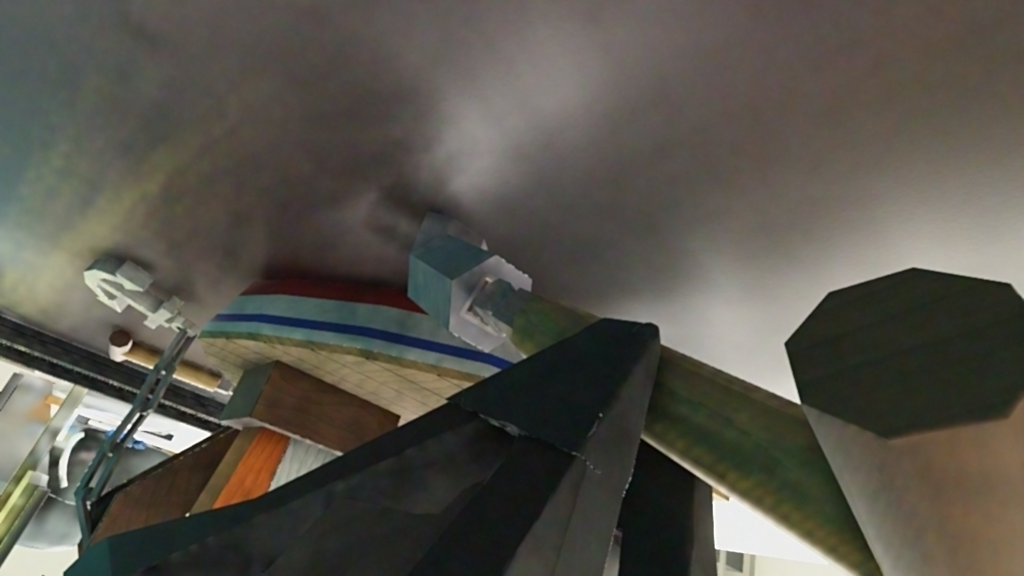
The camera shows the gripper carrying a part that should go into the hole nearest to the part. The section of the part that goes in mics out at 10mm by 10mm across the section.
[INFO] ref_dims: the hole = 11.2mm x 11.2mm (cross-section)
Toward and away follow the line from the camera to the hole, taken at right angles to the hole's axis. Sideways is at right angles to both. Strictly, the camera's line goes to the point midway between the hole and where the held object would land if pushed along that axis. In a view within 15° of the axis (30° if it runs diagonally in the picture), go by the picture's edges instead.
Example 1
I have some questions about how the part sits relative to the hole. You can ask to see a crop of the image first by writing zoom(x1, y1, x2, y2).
zoom(420, 220, 590, 390)
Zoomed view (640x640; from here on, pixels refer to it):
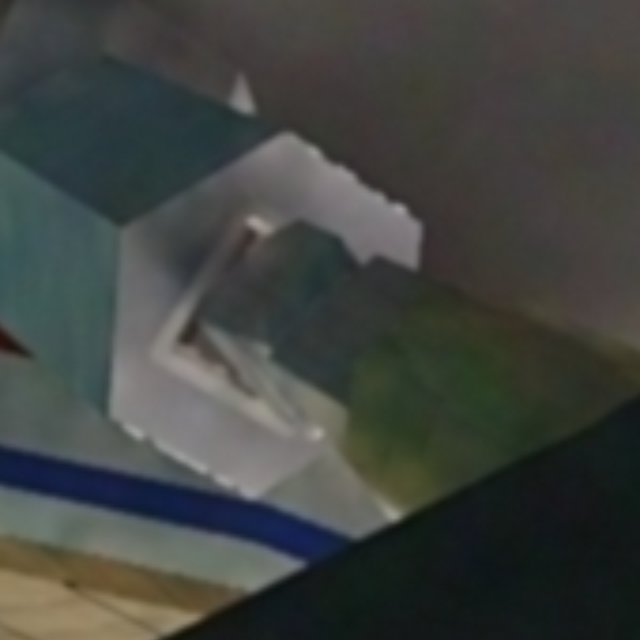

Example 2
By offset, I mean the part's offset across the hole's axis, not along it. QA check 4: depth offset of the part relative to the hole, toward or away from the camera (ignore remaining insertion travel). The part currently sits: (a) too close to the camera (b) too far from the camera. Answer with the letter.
a

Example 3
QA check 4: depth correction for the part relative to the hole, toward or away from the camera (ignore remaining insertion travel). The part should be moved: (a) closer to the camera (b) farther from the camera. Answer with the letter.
b
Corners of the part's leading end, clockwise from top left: (184, 303), (273, 220), (339, 305), (253, 387)
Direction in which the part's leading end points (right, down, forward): [-0.46, -0.21, 0.86]
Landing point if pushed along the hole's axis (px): (247, 294)
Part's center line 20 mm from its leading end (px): (401, 380)

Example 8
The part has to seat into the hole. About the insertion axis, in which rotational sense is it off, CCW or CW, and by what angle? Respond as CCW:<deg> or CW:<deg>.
CW:18

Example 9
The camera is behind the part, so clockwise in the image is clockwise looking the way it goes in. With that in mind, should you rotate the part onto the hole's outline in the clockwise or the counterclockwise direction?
Rotate it in the counterclockwise direction.

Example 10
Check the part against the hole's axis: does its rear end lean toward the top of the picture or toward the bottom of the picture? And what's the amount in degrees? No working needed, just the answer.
Up, 1°
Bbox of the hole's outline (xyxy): [167, 214, 367, 419]
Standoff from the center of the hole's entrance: 2.9 mm
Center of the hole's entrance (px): (269, 318)
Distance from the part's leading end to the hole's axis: 2.6 mm
